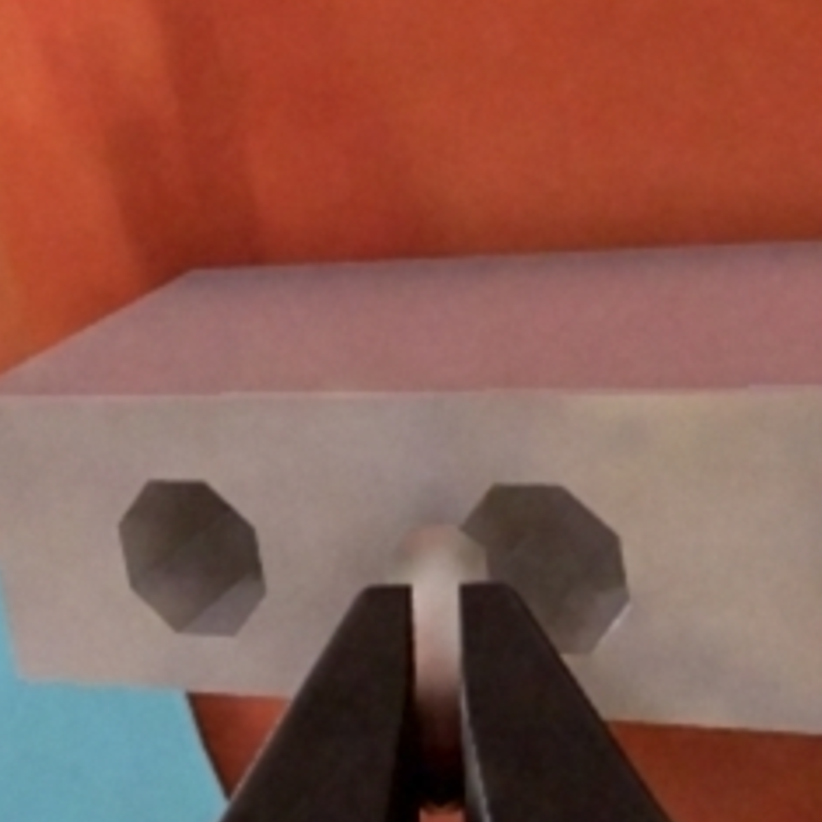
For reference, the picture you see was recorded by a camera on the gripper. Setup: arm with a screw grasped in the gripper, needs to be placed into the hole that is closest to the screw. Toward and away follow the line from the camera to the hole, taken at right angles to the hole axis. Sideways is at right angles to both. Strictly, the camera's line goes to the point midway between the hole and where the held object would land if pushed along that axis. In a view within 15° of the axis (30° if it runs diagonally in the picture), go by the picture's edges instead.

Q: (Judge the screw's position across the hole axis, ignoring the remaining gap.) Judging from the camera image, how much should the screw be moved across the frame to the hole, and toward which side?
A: 5 mm toward the right

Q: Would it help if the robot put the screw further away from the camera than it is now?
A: No

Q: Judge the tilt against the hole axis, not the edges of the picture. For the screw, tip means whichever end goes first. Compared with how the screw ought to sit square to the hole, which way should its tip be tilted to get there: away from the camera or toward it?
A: Toward it

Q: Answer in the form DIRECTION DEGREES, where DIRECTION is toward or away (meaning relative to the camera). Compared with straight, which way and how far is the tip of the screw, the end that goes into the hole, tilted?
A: away 26

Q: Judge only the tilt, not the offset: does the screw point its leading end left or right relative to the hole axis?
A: Left
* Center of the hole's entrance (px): [541, 569]
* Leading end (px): [437, 573]
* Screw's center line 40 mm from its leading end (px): [439, 772]
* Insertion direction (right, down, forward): [0.41, -0.19, 0.89]
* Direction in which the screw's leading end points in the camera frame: [-0.02, 0.02, 1.00]
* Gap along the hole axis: 3 mm
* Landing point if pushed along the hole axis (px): [452, 557]
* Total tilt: 28 deg
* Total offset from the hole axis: 7 mm
